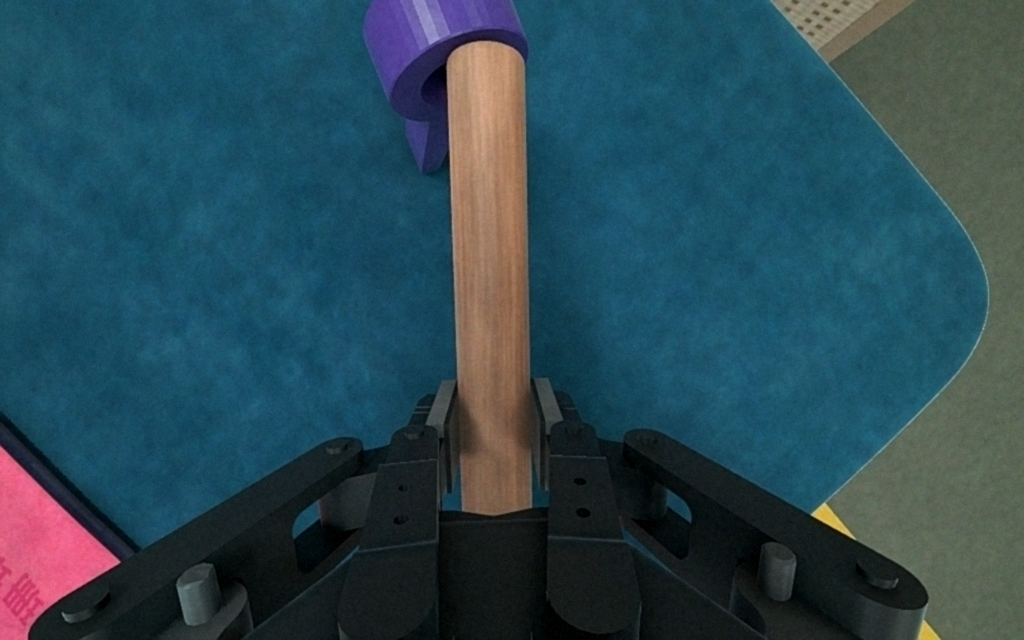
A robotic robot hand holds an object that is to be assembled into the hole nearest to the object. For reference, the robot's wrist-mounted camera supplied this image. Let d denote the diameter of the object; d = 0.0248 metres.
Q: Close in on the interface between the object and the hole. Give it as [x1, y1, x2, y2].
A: [280, 0, 720, 440]
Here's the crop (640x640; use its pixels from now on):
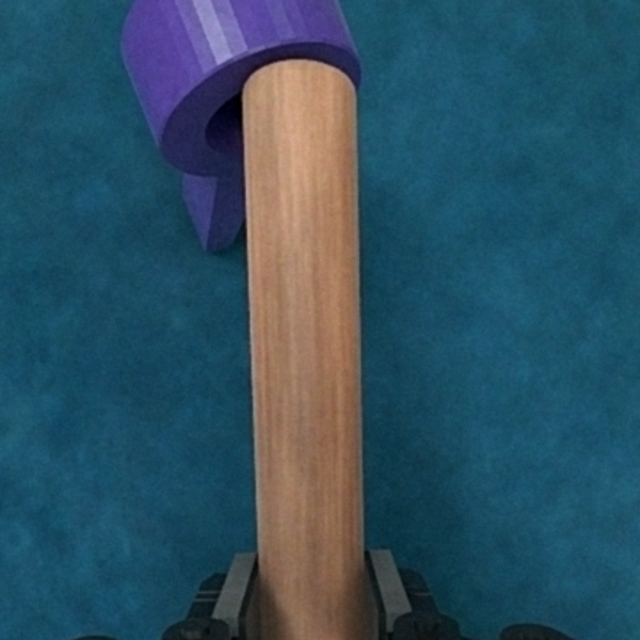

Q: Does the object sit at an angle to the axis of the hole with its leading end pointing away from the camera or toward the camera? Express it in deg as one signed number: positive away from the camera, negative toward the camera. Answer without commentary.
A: 0

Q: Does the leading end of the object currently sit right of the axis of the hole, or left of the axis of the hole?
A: right

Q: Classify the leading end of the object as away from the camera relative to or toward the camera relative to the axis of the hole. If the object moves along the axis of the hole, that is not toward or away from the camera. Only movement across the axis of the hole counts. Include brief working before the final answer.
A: Leading end at (299, 85), hole at (262, 118)
Gap along the axis ≈ 4.8 mm
Pushed straight in, it lands at (291, 64)
Its miss has a component of 37.3 px toward the camera
Scale that way ≈ 2.3 px/mm
Offset = 37.3 / 2.3 = 16.2 mm
So: toward

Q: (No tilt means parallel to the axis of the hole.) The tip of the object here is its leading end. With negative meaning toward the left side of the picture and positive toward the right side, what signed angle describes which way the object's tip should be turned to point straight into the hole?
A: -20°

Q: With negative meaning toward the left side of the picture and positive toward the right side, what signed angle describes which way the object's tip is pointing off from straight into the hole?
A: +20°
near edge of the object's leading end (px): (290, 55)
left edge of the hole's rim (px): (207, 144)
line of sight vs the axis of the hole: 64 deg
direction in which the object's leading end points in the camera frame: [-0.02, -0.99, -0.10]
